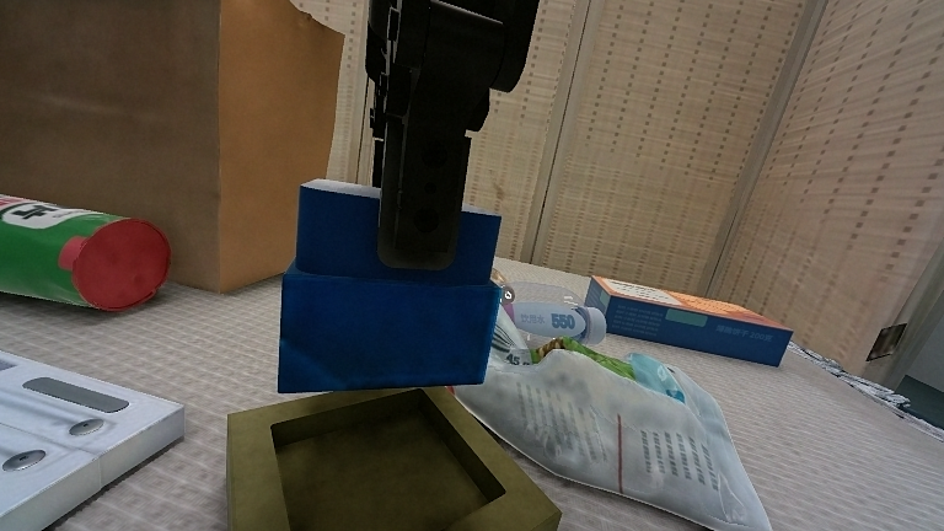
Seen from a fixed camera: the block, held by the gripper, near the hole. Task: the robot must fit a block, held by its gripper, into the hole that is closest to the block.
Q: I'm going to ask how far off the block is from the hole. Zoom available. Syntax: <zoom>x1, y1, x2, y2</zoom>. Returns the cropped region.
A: <zoom>240, 131, 640, 531</zoom>
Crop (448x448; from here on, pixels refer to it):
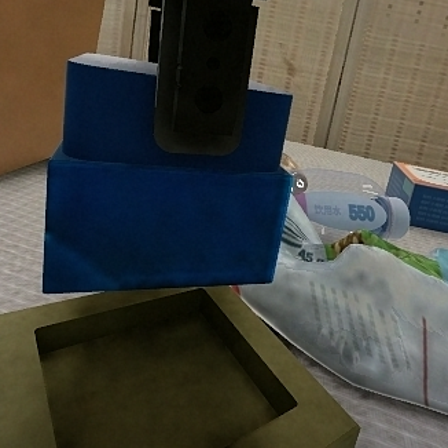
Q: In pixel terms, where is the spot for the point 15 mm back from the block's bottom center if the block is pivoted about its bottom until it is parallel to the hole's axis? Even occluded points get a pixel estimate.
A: x=166, y=195
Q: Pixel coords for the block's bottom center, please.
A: x=160, y=234
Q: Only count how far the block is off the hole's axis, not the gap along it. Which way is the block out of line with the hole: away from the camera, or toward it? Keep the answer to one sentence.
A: It is out of line away from the camera.
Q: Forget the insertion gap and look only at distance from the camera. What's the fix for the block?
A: Move it toward the camera.
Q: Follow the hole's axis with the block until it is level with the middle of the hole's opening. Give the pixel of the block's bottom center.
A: x=149, y=317
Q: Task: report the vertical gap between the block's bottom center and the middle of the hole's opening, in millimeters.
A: 35.1
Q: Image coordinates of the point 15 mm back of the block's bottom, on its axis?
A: x=165, y=195
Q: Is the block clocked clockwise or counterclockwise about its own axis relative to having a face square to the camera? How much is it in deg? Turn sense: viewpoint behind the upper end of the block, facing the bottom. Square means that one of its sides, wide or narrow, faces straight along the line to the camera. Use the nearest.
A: 7.6 deg counterclockwise
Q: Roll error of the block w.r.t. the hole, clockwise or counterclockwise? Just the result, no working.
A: clockwise
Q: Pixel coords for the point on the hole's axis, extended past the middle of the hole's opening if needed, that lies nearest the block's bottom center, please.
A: x=175, y=270
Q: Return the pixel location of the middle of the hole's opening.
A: x=161, y=365
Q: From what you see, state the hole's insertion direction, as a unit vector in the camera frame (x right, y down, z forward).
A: [-0.18, 0.96, 0.22]
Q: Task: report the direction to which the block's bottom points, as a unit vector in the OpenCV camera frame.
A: [-0.17, 0.96, 0.23]
